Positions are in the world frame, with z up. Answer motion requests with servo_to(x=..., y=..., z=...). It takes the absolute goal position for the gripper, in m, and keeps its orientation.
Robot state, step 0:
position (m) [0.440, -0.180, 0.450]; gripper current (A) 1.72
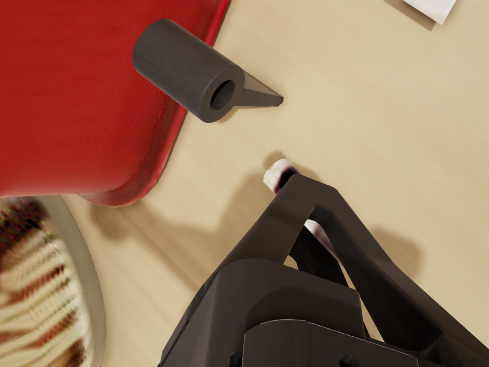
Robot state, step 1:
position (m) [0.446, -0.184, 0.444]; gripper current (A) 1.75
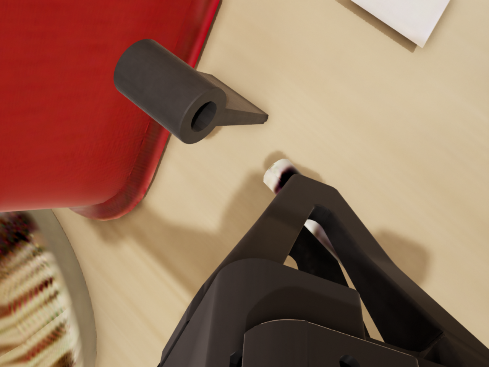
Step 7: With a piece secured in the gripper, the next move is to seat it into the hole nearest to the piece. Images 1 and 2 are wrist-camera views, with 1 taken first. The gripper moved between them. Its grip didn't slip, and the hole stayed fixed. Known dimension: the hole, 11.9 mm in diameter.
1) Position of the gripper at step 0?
[0.440, -0.180, 0.450]
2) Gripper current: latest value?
1.75 A
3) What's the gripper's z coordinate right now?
0.444 m
